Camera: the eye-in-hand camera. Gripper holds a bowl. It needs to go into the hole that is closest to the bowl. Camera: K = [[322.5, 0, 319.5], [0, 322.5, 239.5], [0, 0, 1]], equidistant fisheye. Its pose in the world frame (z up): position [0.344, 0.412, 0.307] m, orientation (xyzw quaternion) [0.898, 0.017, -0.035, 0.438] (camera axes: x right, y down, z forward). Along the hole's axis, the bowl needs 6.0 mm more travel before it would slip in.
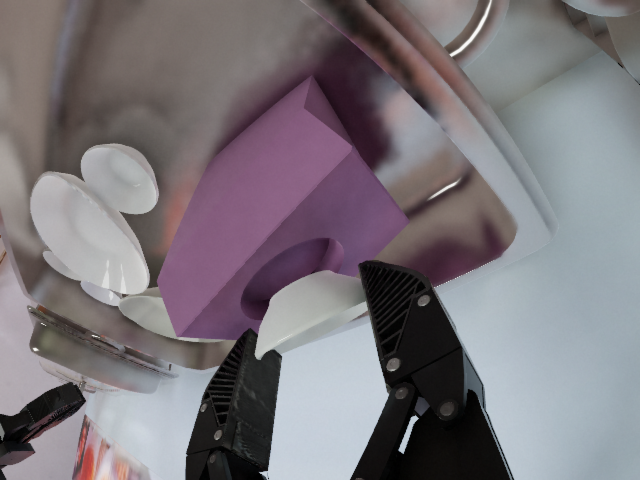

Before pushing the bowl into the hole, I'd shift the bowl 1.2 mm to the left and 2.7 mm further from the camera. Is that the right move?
No. Swing the bowl's rear end 8 degrees to the right and 13 degrees nearer to the camera, pivoting on its leading end. Then make that move, and slide it straight in.
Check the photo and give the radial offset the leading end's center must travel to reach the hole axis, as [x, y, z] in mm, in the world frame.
[-0.4, -3.0, 0.3]
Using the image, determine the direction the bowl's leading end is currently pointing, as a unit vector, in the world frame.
[-0.52, 0.25, -0.82]
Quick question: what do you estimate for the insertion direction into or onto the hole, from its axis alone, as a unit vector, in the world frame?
[-0.61, 0.00, -0.80]
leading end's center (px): x=301, y=288
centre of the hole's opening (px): x=295, y=282
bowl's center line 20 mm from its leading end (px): x=319, y=322
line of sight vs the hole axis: 62 degrees
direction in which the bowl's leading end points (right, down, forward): [-0.45, -0.83, 0.33]
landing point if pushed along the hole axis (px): x=295, y=279
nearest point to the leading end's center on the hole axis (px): x=300, y=291
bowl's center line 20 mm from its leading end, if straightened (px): x=322, y=318
